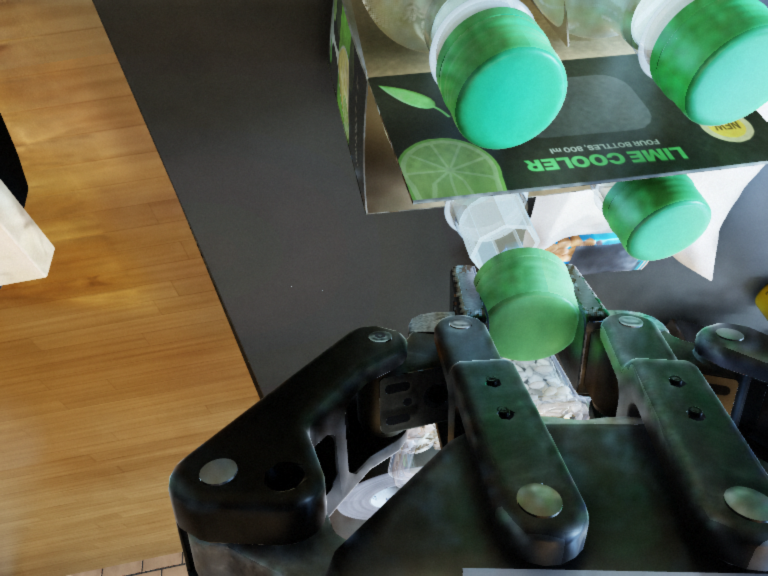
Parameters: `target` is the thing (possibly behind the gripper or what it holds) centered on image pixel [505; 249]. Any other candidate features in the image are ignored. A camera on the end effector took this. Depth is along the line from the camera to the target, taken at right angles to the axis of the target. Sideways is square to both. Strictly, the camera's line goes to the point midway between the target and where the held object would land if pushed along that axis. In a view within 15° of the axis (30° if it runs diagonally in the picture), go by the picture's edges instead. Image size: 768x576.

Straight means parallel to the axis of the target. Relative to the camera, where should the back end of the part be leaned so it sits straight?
Away from the camera

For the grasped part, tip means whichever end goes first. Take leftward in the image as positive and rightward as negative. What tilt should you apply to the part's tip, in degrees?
7°

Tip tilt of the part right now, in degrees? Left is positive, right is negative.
-7°
